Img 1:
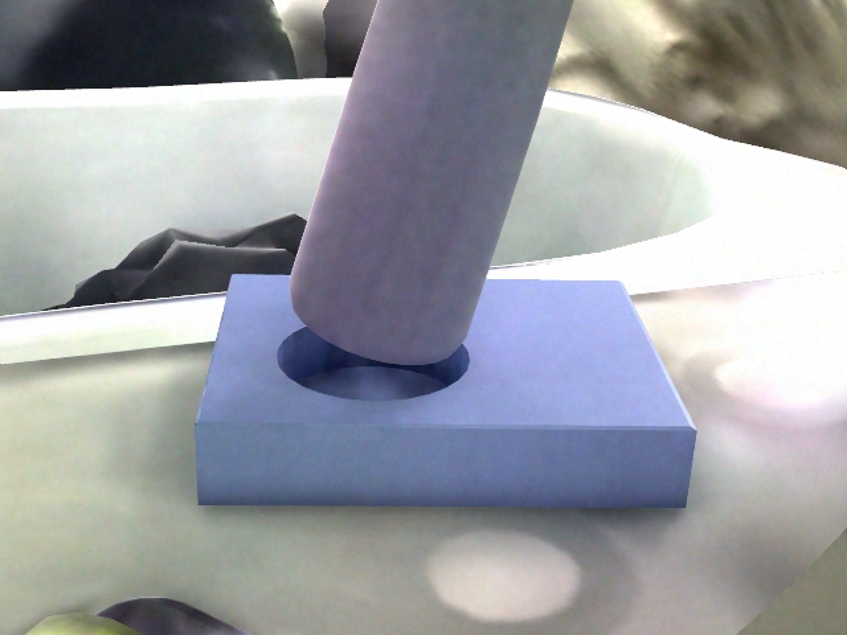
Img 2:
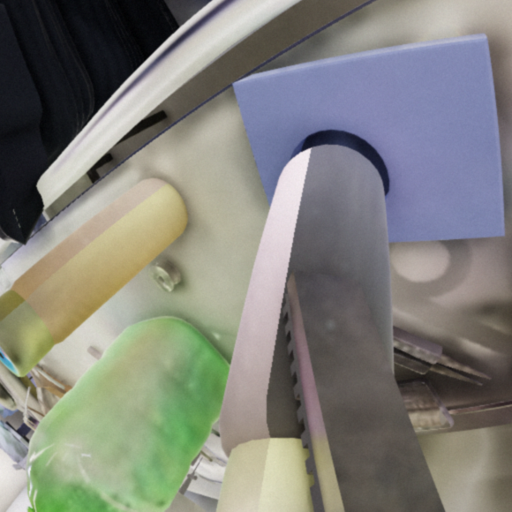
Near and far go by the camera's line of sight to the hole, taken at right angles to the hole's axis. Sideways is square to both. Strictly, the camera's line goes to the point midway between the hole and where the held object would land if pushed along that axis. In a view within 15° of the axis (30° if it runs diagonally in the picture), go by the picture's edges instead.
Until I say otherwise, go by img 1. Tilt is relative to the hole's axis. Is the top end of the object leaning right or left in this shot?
Right.

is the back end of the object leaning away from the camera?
no
